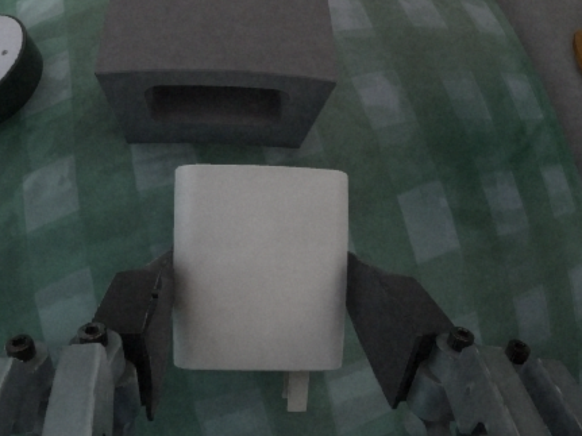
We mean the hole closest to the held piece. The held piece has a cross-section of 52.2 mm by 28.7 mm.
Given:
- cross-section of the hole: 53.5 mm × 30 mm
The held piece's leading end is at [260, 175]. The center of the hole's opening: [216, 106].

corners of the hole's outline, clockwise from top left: [141, 85], [293, 91], [279, 127], [152, 123]
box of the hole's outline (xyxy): [141, 85, 293, 127]
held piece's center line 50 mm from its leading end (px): [257, 331]
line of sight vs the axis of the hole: 60°
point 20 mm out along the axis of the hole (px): [215, 152]
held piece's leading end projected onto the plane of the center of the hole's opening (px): [259, 85]
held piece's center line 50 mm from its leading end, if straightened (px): [258, 333]

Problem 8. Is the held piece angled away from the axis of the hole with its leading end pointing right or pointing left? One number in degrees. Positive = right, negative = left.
0

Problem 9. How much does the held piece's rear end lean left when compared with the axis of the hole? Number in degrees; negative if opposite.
0

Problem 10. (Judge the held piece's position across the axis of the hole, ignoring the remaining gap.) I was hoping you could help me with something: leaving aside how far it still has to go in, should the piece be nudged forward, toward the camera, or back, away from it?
back

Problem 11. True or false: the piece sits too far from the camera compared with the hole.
False

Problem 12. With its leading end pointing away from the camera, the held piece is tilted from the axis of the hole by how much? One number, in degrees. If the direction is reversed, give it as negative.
-7

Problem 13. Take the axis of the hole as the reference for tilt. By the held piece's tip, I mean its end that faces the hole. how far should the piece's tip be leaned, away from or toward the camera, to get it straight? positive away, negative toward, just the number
+7°
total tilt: 7°
